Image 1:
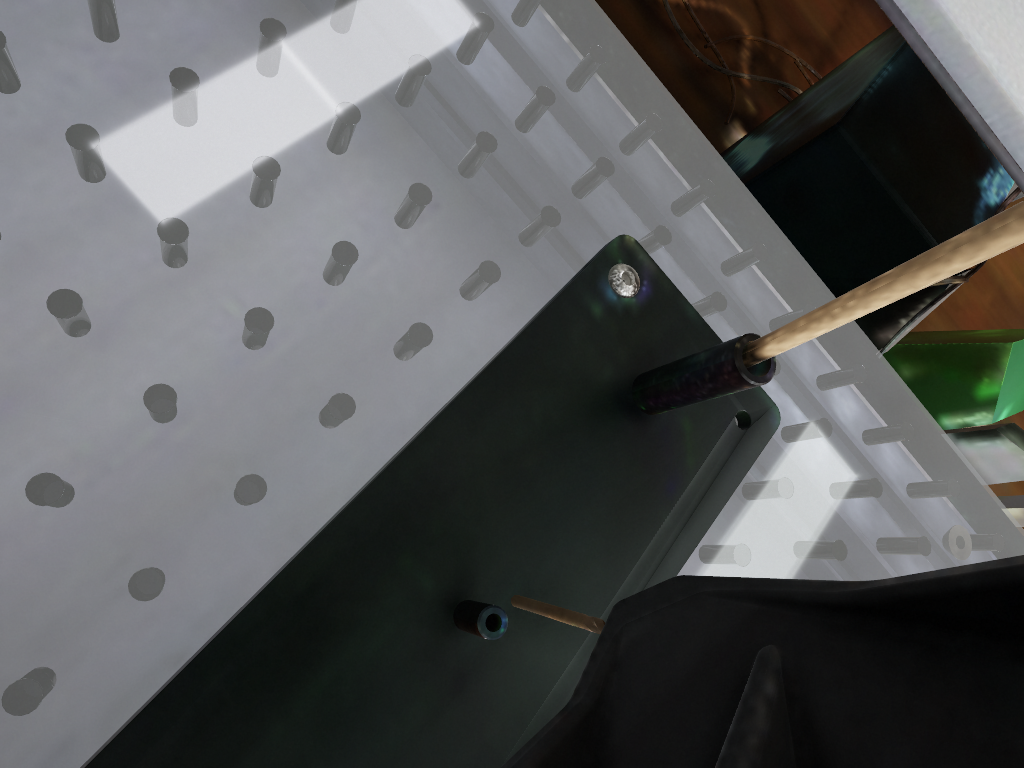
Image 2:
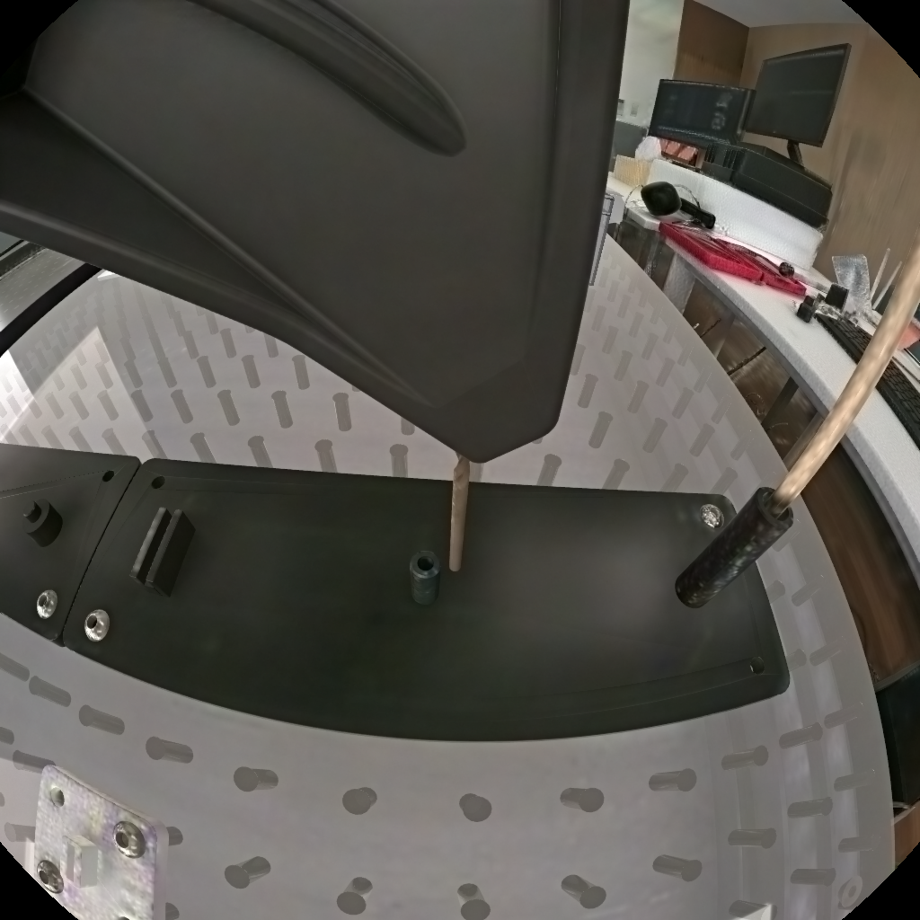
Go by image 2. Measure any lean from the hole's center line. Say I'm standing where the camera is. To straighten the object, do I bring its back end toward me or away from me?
Away

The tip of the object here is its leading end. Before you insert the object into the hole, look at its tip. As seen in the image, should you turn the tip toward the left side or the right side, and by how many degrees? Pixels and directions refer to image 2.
The left side, 2.0 degrees

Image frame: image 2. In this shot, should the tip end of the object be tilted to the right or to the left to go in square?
It should be tilted to the left.

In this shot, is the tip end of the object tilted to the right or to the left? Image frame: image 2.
It's tilted to the right.

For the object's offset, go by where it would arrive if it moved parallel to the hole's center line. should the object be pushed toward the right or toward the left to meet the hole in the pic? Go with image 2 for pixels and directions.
toward the left
